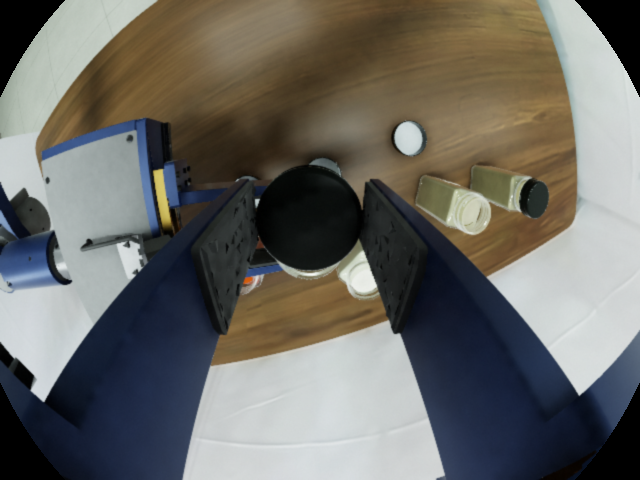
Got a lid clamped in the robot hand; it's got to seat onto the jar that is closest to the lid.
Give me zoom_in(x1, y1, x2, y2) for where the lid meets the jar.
zoom_in(200, 60, 470, 330)
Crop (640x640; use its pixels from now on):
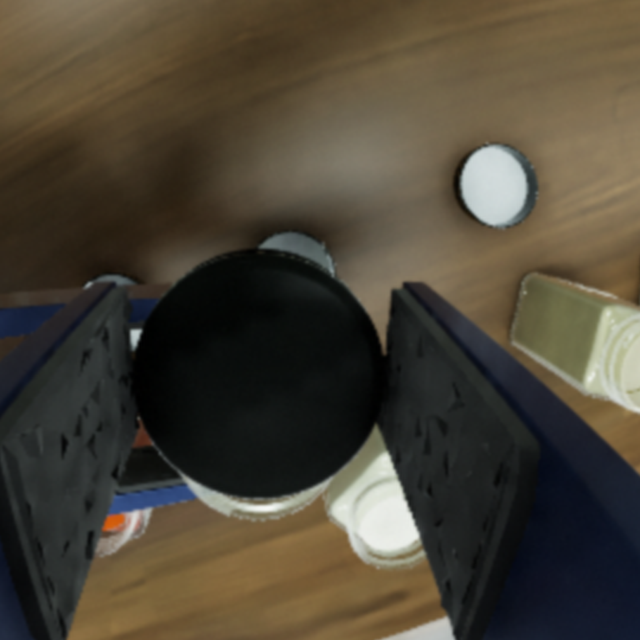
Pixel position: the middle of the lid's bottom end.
(259, 367)
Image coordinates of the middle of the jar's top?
(257, 451)
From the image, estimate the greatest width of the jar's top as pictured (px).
164
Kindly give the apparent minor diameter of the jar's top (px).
148
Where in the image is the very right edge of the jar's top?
(340, 455)
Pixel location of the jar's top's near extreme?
(261, 371)
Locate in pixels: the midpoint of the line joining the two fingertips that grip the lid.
(258, 359)
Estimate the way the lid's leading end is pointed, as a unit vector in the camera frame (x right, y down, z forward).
[-0.03, -0.30, 0.95]
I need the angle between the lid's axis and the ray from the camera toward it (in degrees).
11.6
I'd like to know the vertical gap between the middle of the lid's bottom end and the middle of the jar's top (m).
0.016
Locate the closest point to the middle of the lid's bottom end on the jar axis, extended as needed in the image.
(255, 487)
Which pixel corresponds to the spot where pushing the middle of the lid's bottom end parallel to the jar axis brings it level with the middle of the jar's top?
(260, 344)
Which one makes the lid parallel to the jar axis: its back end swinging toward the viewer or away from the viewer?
away
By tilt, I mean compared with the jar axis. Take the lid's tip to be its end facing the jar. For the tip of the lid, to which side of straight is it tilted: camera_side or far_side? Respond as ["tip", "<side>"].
["tip", "far_side"]
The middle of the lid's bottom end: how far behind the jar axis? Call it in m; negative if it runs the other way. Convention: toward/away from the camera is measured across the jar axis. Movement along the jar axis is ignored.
-0.024
